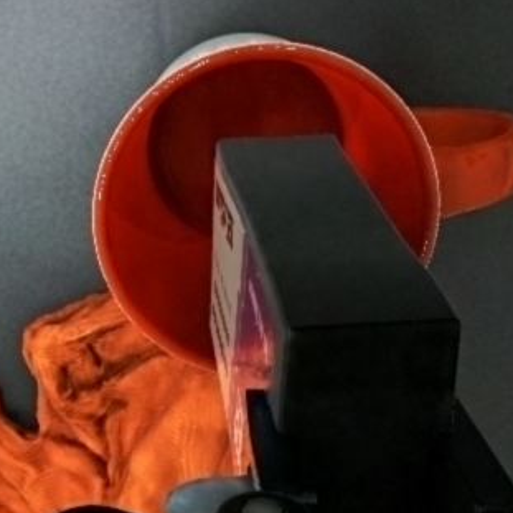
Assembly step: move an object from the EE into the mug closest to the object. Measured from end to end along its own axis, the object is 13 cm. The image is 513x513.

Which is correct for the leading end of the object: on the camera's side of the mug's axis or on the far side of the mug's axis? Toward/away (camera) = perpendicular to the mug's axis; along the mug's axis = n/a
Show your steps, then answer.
Leading end at [268, 236], mug at [264, 222]
Gap along the axis ≈ 0.6 mm
Pushed straight in, it lands at [268, 235]
Its miss has a component of 13.7 px away from the camera
Scale that way ≈ 3.67 px/mm
Offset = 13.7 / 3.67 = 3.7 mm
So: Far side
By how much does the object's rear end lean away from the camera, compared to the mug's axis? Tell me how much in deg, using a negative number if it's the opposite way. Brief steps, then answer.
If it were straight, the object would be seen about 17° from end-on
It's seen about 18° from end-on
Its rear end leans 18 - 17 = 1° away from the camera, so its leading end points towards the camera
So: 1
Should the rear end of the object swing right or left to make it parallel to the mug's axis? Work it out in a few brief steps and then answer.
Leading end at [268, 236]
50 mm back along its center line: [293, 303]
If it were straight, that would be at [286, 301]
The difference has a component of 6.9 px right
At about 4.65 px/mm, that's 6.9 / 4.65 = 1.5 mm
Its rear end leans asin(1.5 / 50) = 2° that way, so its leading end points left
So: Left
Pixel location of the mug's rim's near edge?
[222, 63]
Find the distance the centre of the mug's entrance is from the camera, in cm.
27.5 cm
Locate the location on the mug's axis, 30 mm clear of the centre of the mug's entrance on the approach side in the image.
[273, 256]
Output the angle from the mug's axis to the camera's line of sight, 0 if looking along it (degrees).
16
